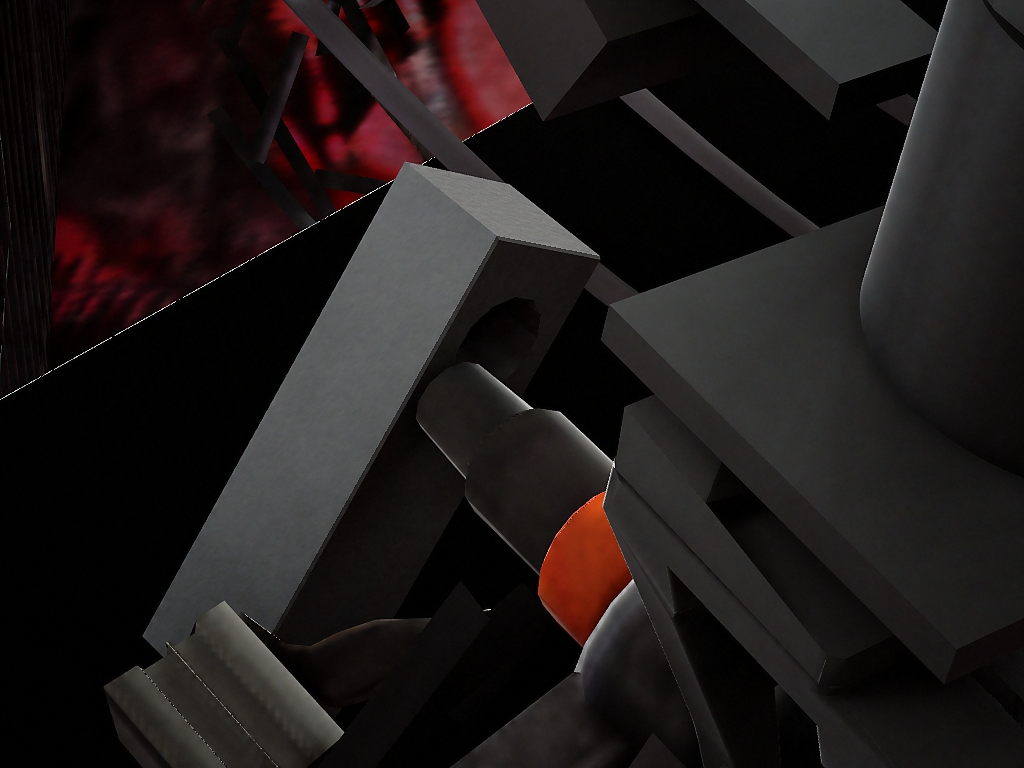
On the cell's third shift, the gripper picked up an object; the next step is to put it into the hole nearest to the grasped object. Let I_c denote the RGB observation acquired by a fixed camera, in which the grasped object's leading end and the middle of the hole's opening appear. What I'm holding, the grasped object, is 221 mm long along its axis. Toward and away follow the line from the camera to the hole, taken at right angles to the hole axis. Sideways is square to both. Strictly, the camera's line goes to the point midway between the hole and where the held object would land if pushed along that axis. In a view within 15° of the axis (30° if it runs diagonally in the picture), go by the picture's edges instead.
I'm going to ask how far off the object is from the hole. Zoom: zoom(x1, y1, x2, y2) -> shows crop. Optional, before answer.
zoom(280, 270, 750, 740)
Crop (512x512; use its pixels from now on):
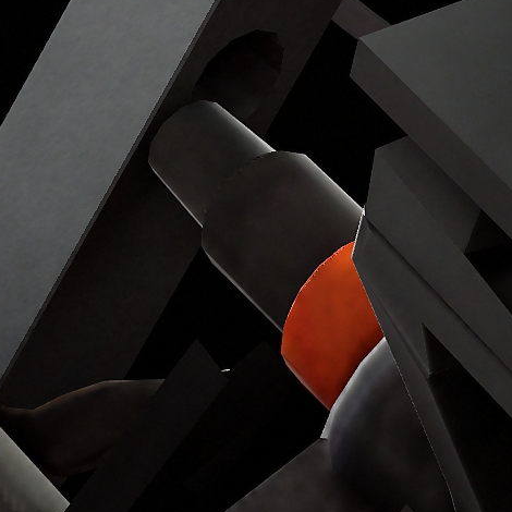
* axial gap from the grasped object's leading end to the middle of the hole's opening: 2.4 mm
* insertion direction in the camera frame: [-0.65, -0.54, 0.53]
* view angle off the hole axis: 57°

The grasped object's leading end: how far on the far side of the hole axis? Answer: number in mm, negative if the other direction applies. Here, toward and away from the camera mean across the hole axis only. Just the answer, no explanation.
-4.5

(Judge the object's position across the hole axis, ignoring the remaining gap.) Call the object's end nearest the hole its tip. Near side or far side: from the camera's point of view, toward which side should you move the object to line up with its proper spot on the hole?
Far side

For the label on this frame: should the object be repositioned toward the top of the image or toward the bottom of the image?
Top

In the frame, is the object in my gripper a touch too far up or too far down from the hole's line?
down
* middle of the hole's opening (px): (236, 82)
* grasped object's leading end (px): (185, 138)
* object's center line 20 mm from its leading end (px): (266, 216)
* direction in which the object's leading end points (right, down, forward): [-0.60, -0.57, 0.56]

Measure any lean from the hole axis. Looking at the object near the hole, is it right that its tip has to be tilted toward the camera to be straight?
Yes

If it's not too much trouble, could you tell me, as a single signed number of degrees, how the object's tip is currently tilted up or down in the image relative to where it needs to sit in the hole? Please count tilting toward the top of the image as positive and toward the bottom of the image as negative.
+3°

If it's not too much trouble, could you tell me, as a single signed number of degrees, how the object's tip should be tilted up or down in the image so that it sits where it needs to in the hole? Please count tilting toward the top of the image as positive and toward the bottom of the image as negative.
-3°
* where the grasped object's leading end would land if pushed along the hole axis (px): (175, 129)
